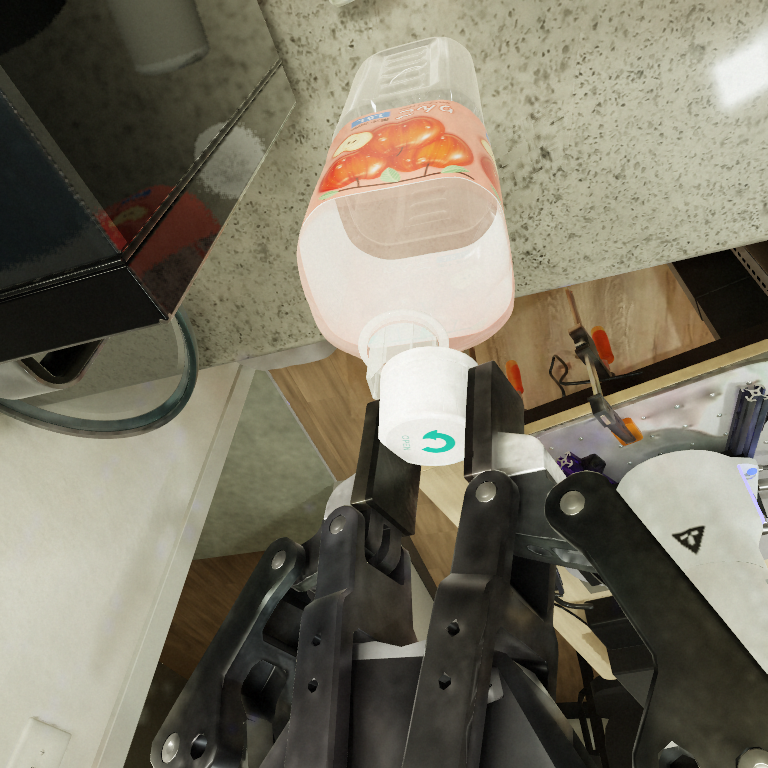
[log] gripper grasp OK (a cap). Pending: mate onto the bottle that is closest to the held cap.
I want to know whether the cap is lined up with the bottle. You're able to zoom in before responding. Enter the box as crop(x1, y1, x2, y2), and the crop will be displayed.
crop(290, 200, 550, 460)
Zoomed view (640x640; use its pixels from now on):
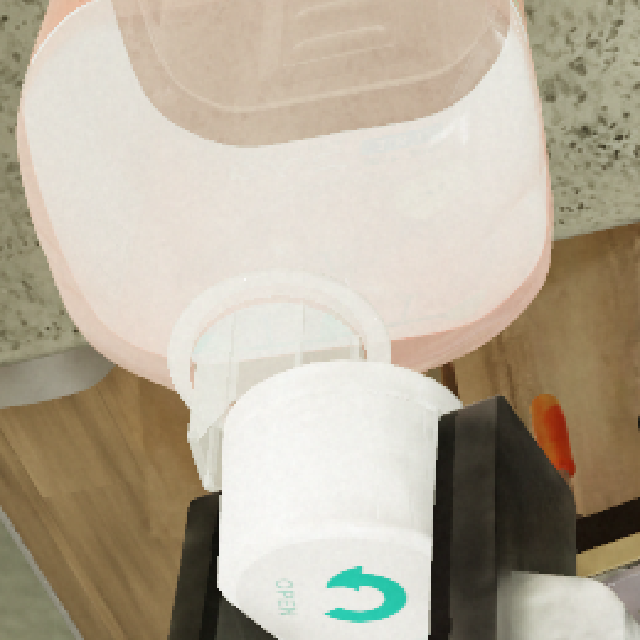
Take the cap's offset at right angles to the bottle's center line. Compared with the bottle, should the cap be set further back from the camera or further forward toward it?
Further back
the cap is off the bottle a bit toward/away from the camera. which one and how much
toward, 10.7 mm
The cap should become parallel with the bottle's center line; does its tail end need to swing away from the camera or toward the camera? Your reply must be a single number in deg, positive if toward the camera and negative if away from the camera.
10
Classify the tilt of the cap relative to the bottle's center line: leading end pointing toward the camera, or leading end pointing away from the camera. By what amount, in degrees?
toward, 10°
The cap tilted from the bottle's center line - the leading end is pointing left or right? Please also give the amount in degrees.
0°
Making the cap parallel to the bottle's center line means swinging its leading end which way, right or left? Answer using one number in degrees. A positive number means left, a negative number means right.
0
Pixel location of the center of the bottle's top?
(281, 453)
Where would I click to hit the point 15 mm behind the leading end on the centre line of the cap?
(345, 539)
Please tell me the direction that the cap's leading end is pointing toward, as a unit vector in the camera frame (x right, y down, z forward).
[0.06, -0.80, 0.59]
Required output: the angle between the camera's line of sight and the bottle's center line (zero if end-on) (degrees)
43°
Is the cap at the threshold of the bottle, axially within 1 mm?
no
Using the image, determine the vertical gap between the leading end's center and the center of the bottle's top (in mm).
8.1 mm
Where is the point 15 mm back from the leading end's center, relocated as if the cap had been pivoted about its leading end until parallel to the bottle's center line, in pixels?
(346, 525)
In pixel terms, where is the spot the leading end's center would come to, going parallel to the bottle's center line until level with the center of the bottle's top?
(346, 395)
